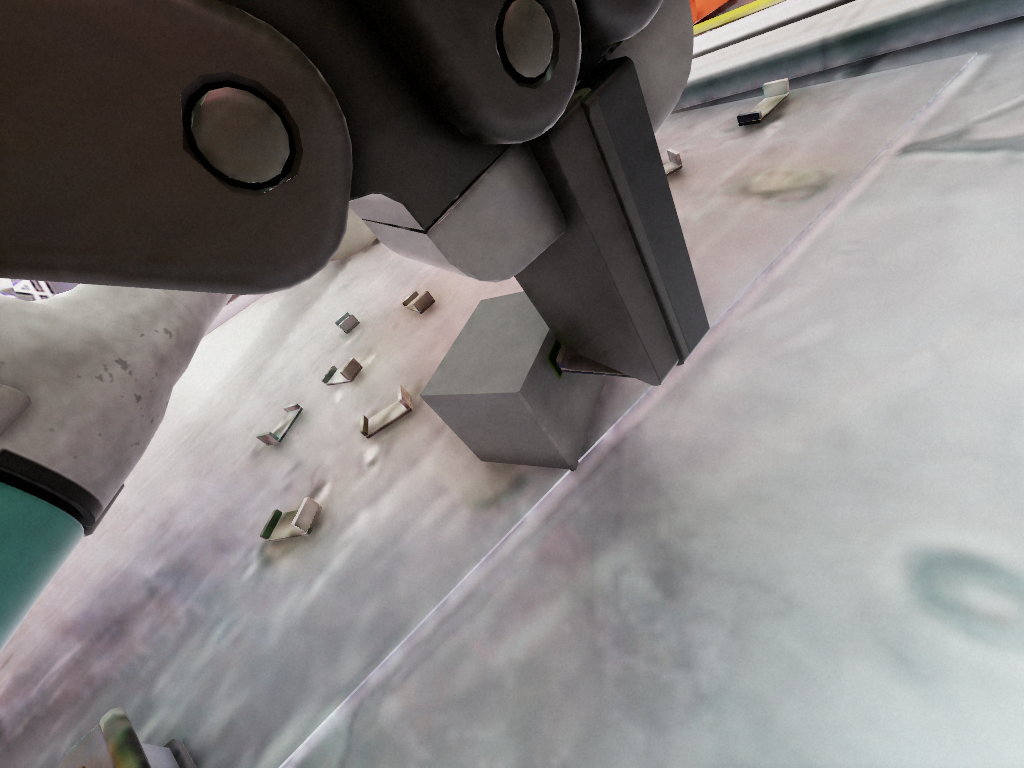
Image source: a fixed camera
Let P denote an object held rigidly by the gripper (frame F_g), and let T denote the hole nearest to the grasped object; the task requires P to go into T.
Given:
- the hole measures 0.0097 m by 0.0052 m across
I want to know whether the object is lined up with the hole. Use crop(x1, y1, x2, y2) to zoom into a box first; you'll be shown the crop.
crop(490, 300, 610, 420)
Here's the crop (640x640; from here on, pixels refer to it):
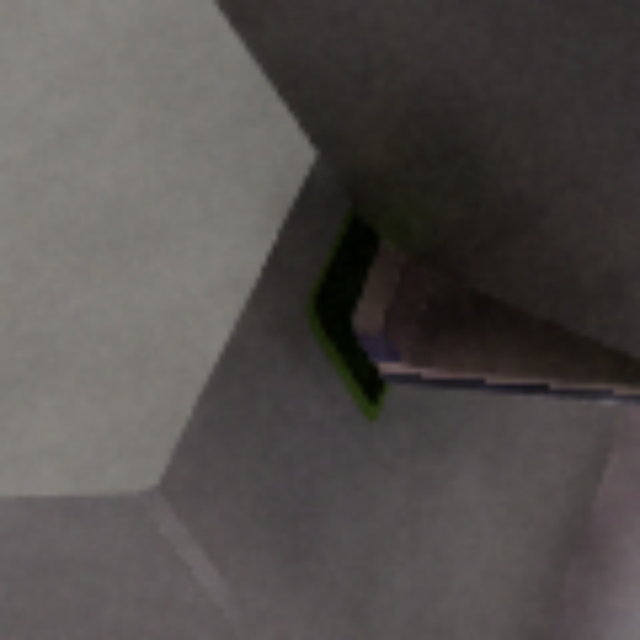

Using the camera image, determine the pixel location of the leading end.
(400, 259)

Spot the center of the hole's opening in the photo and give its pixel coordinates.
(387, 259)

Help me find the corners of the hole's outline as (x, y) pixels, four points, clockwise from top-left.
(400, 112), (457, 216), (374, 411), (309, 308)

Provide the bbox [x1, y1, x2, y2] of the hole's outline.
[309, 112, 457, 411]

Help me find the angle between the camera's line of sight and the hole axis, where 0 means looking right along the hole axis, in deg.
59°

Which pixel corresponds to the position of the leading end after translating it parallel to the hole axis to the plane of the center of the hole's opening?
(334, 266)

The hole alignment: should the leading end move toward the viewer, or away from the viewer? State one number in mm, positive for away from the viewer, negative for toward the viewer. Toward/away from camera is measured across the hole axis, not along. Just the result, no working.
4

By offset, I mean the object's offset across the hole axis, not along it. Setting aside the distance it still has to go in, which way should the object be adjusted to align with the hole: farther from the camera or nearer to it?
Farther

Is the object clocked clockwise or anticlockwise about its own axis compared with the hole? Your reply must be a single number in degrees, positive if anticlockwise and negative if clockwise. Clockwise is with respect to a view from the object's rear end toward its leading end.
9

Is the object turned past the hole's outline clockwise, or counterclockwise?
counterclockwise

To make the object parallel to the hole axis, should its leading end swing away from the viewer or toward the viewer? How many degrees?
away, 5°

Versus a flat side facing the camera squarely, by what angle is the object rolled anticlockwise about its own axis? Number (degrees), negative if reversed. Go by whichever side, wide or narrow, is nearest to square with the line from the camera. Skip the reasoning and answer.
-35
